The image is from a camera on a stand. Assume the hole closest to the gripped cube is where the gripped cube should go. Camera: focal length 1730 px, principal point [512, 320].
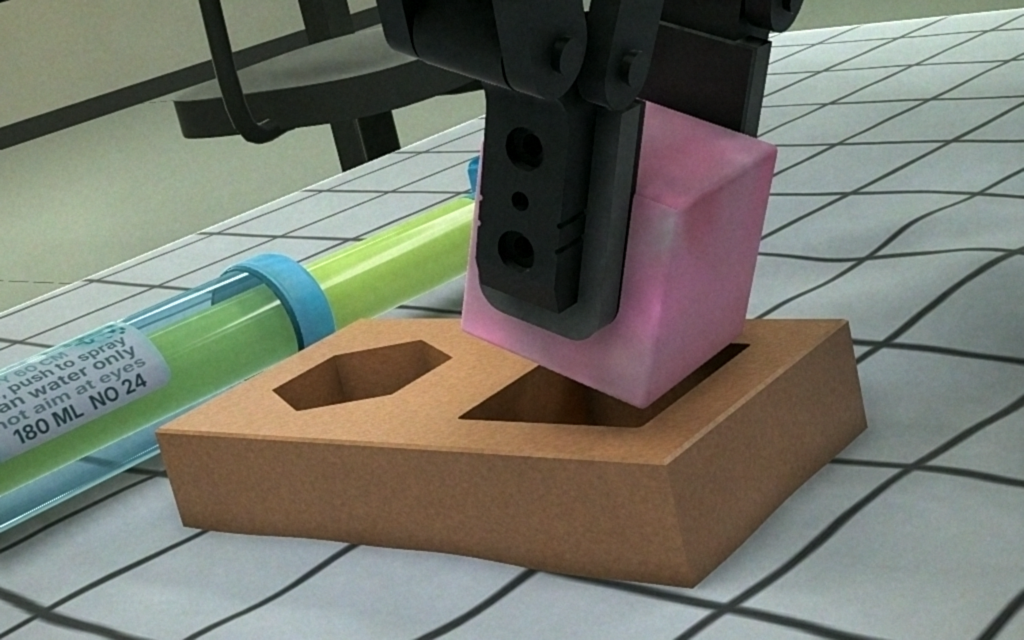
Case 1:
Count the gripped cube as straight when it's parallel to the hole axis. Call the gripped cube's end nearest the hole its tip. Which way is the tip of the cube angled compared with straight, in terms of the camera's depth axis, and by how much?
Away from the camera, 13°
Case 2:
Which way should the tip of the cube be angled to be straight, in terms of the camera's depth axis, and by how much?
Toward the camera, 13°
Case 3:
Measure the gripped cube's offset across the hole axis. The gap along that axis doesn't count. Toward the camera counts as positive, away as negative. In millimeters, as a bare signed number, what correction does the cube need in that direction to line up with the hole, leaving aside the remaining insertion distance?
-1.0
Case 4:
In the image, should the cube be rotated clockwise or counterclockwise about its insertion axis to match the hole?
clockwise
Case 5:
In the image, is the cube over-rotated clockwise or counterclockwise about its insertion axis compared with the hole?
counterclockwise
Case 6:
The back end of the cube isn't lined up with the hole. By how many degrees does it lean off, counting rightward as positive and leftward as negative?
+18°
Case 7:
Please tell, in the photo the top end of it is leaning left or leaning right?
right
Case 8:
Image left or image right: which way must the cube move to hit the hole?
Image left
